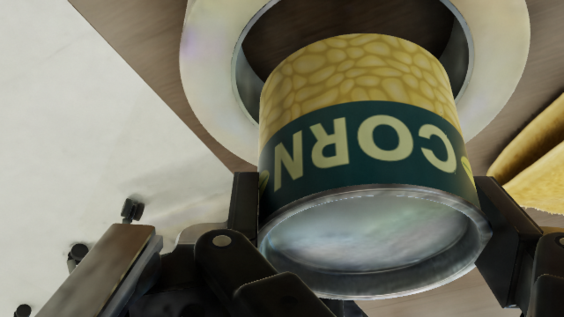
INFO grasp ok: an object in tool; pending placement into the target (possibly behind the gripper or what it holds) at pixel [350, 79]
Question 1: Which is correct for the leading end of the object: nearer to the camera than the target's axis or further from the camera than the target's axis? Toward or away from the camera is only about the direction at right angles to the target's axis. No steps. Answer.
further

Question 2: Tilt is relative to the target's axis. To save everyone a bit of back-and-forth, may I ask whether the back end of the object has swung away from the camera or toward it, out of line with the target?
Away

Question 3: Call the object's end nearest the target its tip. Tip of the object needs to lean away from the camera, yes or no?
Yes

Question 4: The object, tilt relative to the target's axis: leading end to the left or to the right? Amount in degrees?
right, 1°

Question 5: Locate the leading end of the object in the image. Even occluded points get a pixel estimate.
[353, 104]

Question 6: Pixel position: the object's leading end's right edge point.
[449, 93]

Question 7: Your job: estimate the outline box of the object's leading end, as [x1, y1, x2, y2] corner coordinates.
[260, 32, 449, 159]

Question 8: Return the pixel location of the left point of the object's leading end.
[261, 115]

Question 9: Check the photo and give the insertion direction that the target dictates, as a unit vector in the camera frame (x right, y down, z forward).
[0.00, -0.76, 0.65]

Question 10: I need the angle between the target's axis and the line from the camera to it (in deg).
42°

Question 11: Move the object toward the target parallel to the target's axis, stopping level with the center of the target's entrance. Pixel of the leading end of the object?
[352, 96]

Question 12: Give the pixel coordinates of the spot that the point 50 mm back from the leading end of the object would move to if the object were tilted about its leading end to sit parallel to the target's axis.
[367, 228]
